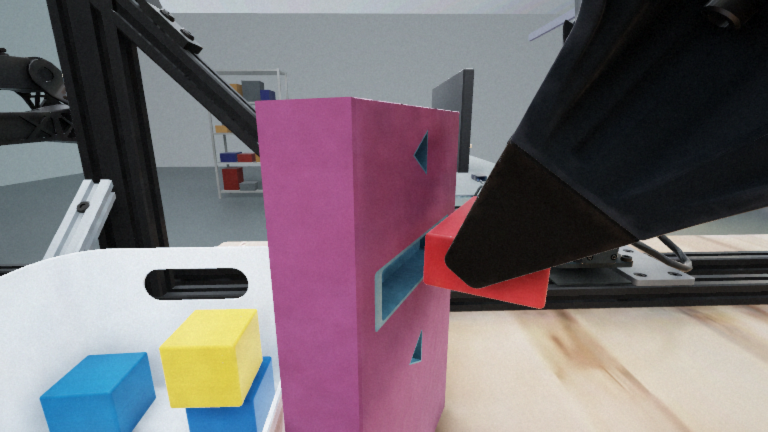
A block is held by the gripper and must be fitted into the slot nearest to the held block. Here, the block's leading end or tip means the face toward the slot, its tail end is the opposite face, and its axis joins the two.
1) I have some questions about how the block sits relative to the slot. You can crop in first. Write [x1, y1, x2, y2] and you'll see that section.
[270, 110, 500, 340]
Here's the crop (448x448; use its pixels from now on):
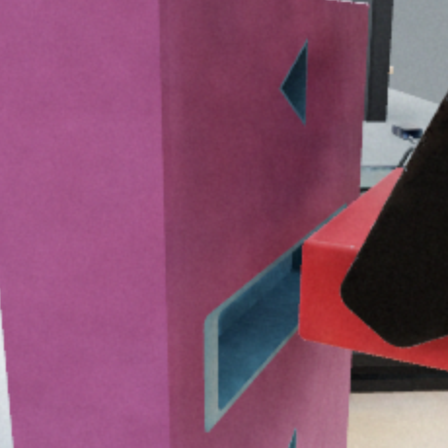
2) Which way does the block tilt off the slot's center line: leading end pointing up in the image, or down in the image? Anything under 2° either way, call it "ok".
ok
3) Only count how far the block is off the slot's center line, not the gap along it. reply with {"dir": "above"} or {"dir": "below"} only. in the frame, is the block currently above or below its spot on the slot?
{"dir": "above"}
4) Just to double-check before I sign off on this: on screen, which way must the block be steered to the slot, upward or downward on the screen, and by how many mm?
Downward, 11.5 mm
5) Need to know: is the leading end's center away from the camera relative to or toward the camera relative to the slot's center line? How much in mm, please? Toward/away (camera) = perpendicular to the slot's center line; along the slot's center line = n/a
Away, 0.4 mm
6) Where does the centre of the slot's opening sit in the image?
(292, 291)
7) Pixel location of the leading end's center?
(354, 235)
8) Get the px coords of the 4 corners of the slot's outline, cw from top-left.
(217, 314), (342, 210), (339, 277), (218, 414)
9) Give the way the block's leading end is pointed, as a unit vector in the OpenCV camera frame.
[-0.90, -0.12, 0.41]
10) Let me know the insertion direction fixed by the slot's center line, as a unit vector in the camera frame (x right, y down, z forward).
[-0.90, -0.11, 0.42]
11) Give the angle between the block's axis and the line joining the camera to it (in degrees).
77°
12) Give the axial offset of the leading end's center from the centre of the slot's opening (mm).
9.8 mm
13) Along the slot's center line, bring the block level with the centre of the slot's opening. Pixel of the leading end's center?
(302, 228)
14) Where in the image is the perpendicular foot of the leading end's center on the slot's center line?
(345, 300)
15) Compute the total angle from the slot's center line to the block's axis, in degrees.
1°
